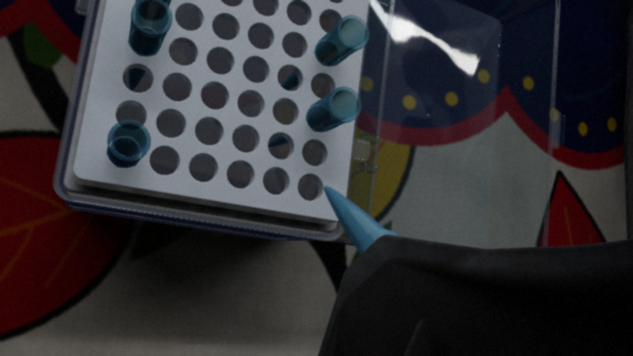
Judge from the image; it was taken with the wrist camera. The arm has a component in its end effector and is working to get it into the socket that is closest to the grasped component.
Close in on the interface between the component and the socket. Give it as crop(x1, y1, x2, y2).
crop(260, 110, 390, 240)
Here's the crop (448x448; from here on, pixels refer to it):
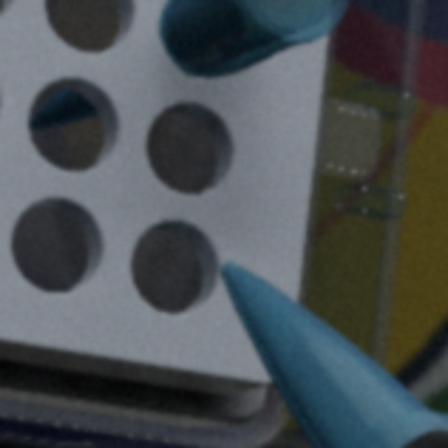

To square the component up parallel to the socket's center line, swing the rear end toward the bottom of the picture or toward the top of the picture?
up

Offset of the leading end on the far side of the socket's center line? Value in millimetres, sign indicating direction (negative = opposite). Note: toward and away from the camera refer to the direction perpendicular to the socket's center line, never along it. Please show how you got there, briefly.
Leading end at [229, 270], socket at [175, 268]
Gap along the axis ≈ 12.6 mm
Pushed straight in, it lands at [174, 286]
Its miss has a component of 6.5 px nearer to the camera
Scale that way ≈ 10.93 px/mm
Offset = 6.5 / 10.93 = 0.6 mm
So: -0.6

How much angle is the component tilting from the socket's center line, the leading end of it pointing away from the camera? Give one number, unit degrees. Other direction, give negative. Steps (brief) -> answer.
Leading end at [229, 270]
30 mm back along its center line: [320, 374]
If it were straight, that would be at [397, 220]
The difference has a component of 105.2 px nearer to the camera
At about 13.66 px/mm, that's 105.2 / 13.66 = 7.7 mm
Its rear end leans asin(7.7 / 30) = 15° that way, so its leading end points further from the camera
So: 15
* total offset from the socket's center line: 1.6 mm
